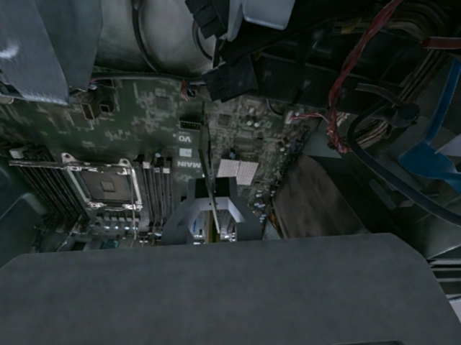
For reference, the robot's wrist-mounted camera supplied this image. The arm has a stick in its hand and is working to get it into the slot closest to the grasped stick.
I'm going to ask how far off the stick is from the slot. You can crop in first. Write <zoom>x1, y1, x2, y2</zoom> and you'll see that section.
<zoom>130, 130, 300, 300</zoom>
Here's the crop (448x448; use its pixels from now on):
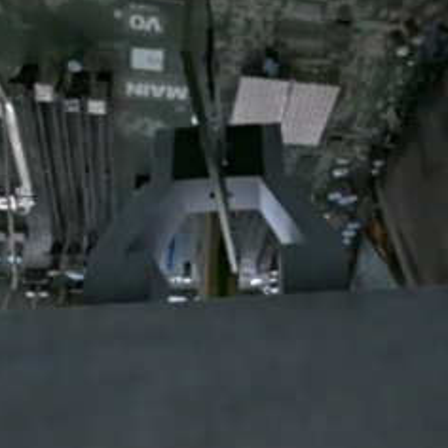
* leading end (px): [235, 233]
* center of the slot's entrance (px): [223, 267]
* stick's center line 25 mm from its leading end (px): [231, 210]
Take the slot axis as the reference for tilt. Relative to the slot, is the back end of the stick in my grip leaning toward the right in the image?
No
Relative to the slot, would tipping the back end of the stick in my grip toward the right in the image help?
Yes
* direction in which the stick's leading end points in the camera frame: [0.01, 0.53, 0.85]
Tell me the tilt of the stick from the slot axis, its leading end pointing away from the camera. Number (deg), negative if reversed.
+17
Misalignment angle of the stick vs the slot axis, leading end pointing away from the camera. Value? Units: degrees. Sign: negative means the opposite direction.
+17
